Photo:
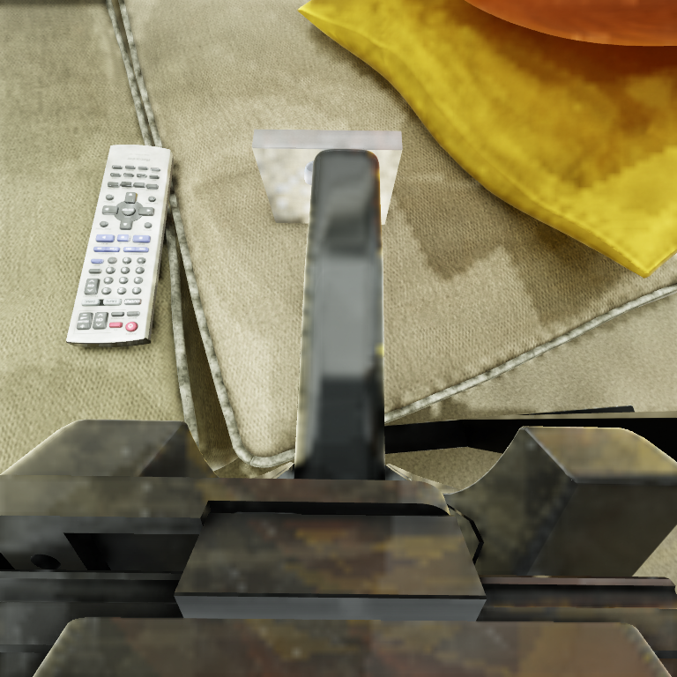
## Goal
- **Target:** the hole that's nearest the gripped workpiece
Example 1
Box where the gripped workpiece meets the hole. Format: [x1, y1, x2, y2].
[120, 40, 530, 450]
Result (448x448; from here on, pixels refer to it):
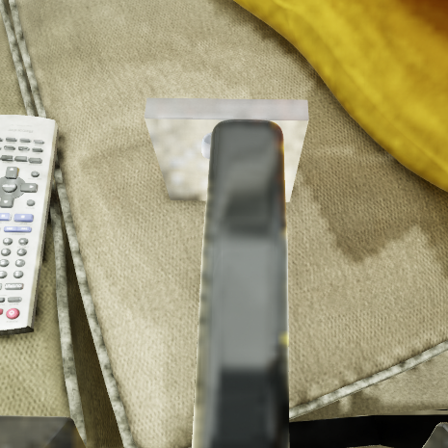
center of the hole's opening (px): (235, 147)
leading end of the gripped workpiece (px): (247, 129)
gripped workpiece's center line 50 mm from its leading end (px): (245, 208)
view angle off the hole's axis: 42.3 deg
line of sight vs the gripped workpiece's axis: 47.6 deg
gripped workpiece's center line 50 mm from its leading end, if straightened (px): (246, 200)
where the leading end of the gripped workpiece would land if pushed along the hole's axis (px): (247, 125)
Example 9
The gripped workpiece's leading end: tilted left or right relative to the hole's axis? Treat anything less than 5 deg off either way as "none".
none
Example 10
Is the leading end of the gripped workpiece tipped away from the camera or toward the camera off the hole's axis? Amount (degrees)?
toward, 7.9 deg
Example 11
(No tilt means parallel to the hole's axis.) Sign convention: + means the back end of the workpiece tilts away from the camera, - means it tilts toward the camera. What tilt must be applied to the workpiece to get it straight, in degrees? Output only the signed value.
-7.9
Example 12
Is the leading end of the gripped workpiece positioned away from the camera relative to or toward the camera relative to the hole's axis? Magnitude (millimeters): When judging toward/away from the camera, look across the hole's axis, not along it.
toward, 15 mm
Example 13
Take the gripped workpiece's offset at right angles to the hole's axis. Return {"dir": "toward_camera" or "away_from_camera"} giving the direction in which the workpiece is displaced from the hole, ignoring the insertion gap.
{"dir": "toward_camera"}
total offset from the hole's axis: 17 mm
